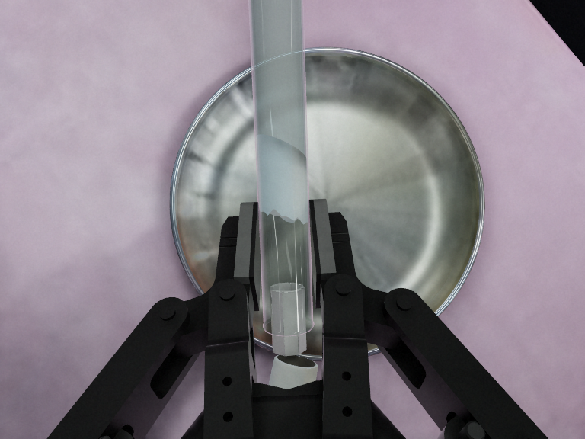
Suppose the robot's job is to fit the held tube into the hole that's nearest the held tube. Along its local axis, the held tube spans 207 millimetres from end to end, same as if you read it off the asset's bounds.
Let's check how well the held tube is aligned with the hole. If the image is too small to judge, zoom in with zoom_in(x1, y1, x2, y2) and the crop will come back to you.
zoom_in(210, 220, 370, 380)
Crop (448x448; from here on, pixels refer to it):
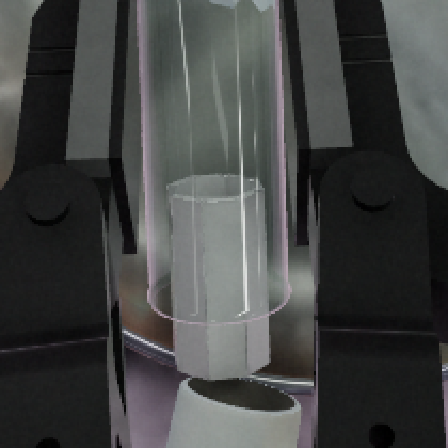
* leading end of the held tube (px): (221, 358)
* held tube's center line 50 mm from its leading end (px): (208, 23)
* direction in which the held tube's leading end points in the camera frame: [0.04, 0.99, 0.14]
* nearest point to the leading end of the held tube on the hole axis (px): (246, 367)
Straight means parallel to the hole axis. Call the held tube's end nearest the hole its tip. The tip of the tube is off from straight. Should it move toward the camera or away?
toward
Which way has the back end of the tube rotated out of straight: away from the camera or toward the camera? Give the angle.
Toward the camera, 12°
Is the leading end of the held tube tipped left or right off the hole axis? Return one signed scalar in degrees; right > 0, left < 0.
12
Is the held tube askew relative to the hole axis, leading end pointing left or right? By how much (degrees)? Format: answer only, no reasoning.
right, 12 degrees
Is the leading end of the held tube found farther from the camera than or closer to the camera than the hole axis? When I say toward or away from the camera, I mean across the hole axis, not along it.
farther
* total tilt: 17 degrees
